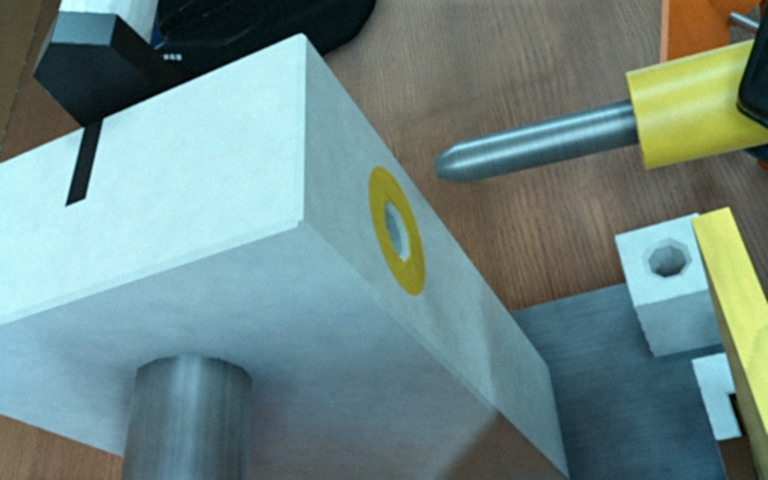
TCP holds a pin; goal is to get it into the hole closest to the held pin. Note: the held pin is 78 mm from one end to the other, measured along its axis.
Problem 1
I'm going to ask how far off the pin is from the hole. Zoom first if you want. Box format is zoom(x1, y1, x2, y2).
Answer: zoom(300, 0, 630, 330)
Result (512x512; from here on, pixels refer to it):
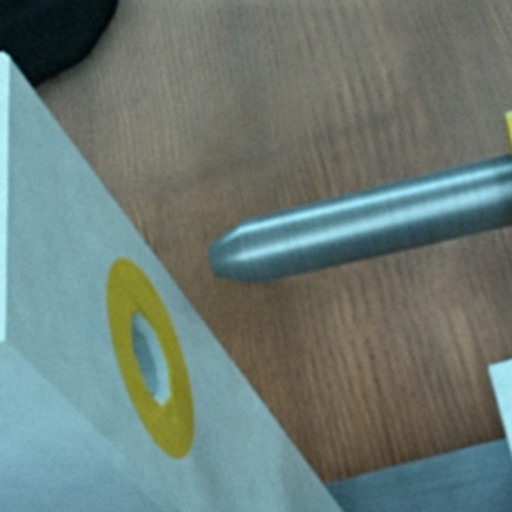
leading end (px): (212, 261)
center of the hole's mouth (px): (152, 358)
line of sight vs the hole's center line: 72°
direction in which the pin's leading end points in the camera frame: [-0.92, 0.19, 0.33]
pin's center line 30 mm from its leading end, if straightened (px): (456, 178)
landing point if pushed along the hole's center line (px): (136, 287)
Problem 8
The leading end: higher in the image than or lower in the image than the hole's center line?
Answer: higher
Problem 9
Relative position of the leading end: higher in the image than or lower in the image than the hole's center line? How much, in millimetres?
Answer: higher, 9.0 mm
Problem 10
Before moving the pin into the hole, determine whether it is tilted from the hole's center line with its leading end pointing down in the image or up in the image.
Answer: up
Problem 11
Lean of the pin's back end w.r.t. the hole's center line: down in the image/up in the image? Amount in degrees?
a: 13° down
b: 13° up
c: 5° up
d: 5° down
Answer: d
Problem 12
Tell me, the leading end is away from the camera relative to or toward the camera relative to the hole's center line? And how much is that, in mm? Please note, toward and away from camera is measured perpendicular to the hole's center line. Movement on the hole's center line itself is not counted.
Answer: away, 2.5 mm
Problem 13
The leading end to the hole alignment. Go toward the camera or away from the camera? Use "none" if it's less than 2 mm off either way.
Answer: toward
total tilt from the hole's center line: 5°
